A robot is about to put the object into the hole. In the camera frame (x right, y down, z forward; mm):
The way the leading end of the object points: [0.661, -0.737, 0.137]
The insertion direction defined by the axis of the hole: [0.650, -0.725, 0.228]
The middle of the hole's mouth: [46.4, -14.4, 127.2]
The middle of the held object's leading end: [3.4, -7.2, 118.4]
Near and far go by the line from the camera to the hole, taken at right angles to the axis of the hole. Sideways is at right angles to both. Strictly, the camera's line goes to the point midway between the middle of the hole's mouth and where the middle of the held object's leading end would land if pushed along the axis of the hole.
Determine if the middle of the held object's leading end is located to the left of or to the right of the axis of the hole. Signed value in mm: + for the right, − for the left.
-27

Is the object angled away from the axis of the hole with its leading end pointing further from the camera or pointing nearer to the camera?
nearer

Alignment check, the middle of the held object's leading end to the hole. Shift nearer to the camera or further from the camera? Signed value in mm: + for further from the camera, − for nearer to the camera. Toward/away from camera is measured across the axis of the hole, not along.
3
